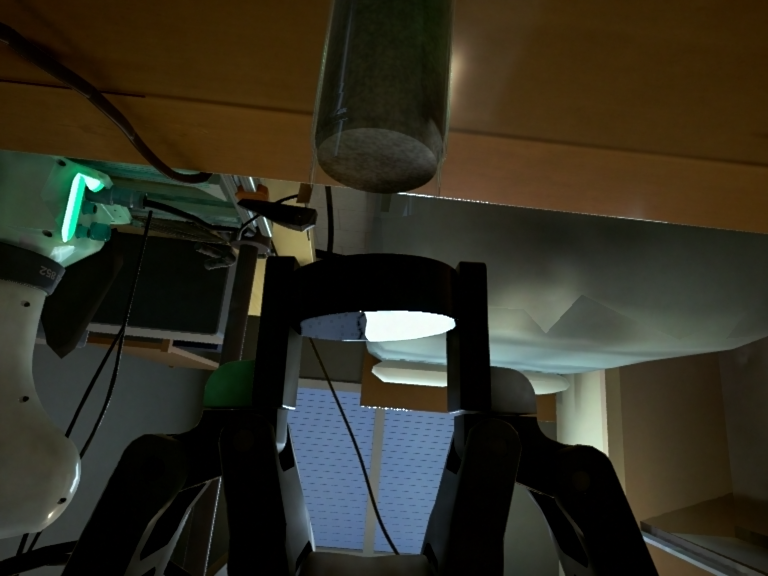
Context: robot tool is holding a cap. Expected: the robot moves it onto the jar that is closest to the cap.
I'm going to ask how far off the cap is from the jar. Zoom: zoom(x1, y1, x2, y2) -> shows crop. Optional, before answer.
zoom(220, 60, 650, 490)
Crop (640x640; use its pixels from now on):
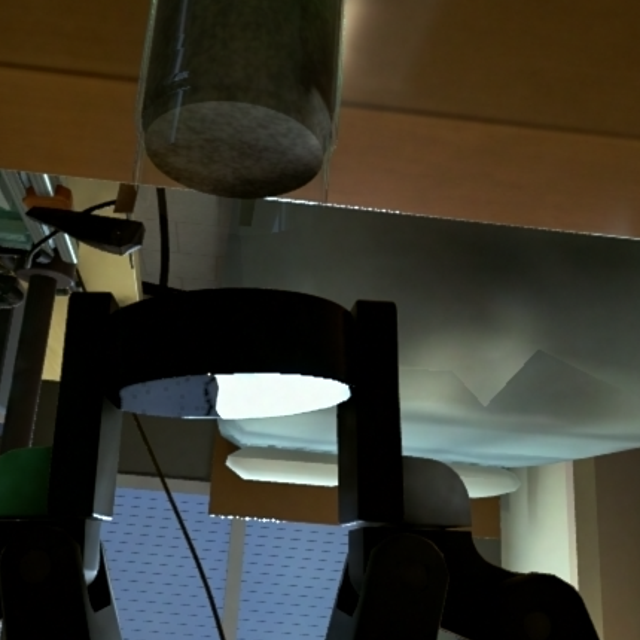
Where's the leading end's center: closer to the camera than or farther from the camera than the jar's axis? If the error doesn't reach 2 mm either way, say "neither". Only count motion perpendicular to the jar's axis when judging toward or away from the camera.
Closer
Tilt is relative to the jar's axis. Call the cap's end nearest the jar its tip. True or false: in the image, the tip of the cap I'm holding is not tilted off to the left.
False
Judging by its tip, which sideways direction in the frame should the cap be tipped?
Right
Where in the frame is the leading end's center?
(228, 328)
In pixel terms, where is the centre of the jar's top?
(233, 156)
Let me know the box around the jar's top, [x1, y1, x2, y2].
[143, 101, 323, 199]
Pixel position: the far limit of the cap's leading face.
(224, 357)
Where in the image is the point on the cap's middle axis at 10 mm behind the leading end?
(230, 382)
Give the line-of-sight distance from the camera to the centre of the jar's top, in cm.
14.3 cm
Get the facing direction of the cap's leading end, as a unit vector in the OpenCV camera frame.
[-0.03, -0.96, 0.26]
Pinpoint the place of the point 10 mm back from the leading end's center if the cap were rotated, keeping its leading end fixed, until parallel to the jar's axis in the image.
(223, 382)
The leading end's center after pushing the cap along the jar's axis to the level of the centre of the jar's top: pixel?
(247, 139)
